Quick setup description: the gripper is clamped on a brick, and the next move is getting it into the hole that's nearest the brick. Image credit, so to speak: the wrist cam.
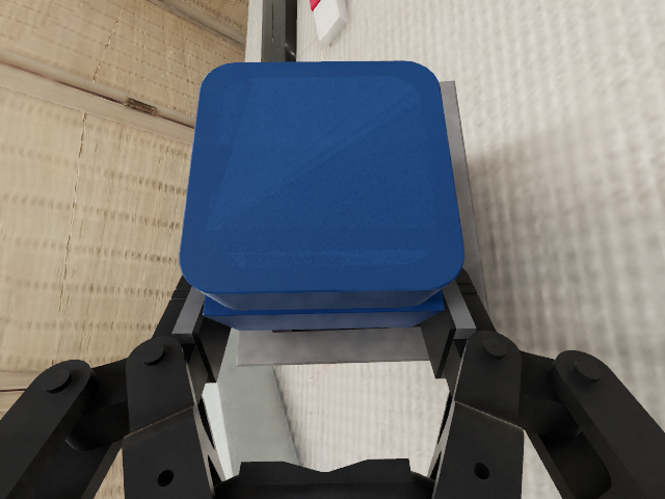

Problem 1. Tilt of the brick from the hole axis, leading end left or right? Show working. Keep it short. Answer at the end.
Leading end at [324, 246]
50 mm back along its center line: [321, 181]
If it were straight, that would be at [299, 193]
The difference has a component of 24.9 px right
At about 3.98 px/mm, that's 24.9 / 3.98 = 6.3 mm
Its back end leans asin(6.3 / 50) = 7° that way, so its leading end points left
=> left
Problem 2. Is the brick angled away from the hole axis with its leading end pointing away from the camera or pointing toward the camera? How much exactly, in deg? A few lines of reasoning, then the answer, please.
Leading end at [324, 246]
50 mm back along its center line: [321, 181]
If it were straight, that would be at [299, 193]
The difference has a component of 4.7 px away from the camera
At about 3.62 px/mm, that's 4.7 / 3.62 = 1.3 mm
Its back end leans asin(1.3 / 50) = 1° that way, so its leading end points toward the camera
=> toward, 1 deg
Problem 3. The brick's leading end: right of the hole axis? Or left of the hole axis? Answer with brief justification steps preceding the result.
Leading end at [324, 246], hole at [350, 247]
Gap along the axis ≈ 5.6 mm
Pushed straight in, it lands at [326, 249]
Its miss has a component of 23.6 px left
Scale that way ≈ 2.49 px/mm
Offset = 23.6 / 2.49 = 9.5 mm
=> left
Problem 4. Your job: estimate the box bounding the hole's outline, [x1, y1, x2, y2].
[272, 168, 441, 332]
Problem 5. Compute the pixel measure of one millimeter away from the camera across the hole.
2.4
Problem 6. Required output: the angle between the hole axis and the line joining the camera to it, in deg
16 deg
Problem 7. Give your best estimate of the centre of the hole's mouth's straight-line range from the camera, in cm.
14.1 cm
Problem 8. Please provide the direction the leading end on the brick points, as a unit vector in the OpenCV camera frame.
[0.00, 0.32, 0.95]
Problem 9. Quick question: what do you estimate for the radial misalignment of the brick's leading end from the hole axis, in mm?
9.8 mm
